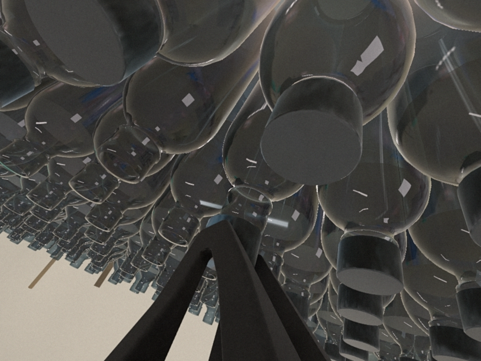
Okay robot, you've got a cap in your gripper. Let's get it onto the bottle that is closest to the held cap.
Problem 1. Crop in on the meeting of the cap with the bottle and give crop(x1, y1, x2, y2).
crop(180, 160, 290, 270)
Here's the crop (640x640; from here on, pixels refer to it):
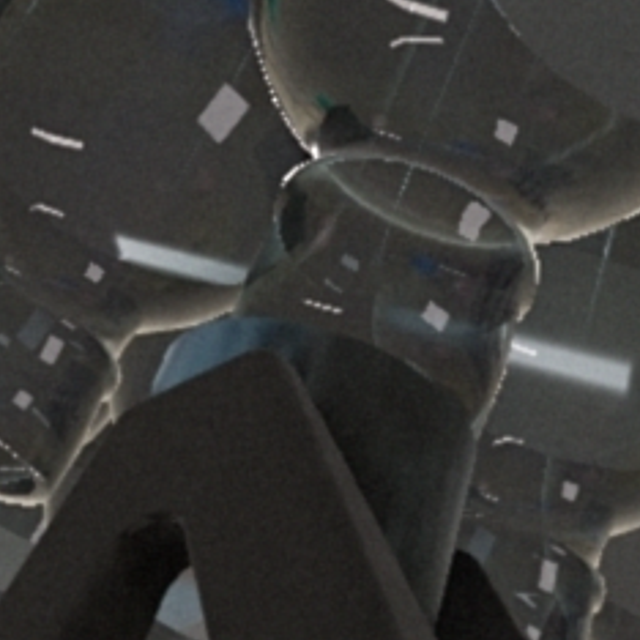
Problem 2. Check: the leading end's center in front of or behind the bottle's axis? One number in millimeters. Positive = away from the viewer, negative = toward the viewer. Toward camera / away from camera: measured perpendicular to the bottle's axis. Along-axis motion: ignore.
-2.4
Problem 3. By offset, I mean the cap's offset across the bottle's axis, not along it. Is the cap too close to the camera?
Yes.
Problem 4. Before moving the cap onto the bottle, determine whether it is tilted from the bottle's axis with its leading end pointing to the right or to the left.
left
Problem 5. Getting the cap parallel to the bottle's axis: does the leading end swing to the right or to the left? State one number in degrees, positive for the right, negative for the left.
3.1
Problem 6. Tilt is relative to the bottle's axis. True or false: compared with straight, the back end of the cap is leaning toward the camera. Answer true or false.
true
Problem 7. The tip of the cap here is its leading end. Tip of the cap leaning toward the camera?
No
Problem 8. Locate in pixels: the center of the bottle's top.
(346, 395)
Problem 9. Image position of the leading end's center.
(317, 415)
